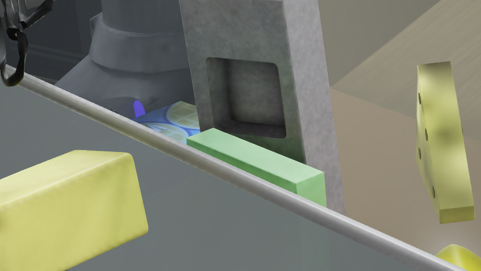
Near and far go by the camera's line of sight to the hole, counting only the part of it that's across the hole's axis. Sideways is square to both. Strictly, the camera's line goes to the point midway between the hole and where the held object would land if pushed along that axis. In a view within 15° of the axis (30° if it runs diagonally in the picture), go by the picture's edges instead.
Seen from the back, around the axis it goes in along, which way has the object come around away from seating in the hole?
Counterclockwise

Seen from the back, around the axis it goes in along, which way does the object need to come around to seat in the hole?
Clockwise

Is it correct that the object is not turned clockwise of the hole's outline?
Yes

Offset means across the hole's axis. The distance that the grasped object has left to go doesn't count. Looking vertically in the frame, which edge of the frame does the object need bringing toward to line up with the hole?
The top edge

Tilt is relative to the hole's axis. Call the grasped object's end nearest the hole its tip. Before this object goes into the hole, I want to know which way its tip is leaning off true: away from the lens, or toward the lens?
Toward the lens

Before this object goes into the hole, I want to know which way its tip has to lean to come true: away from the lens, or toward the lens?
Away from the lens

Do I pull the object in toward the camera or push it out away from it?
Pull it in toward the camera, 4.8 mm.

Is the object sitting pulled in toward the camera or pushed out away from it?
Pushed out away from the camera, 4.8 mm.

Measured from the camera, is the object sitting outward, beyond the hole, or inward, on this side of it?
Outward

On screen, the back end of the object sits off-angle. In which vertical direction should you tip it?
Down

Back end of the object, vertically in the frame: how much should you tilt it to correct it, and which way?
6°, down
